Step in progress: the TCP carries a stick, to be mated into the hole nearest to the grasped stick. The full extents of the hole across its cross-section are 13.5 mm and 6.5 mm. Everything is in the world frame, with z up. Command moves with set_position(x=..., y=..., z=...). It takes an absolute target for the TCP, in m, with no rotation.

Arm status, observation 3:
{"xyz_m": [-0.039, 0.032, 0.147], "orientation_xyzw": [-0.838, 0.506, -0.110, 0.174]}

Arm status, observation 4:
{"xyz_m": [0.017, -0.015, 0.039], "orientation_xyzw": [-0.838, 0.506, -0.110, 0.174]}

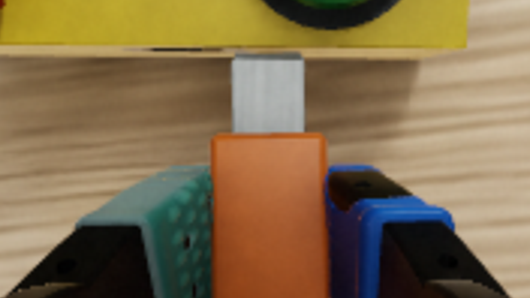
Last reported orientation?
[-0.838, 0.506, -0.110, 0.174]
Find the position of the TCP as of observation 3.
[-0.039, 0.032, 0.147]
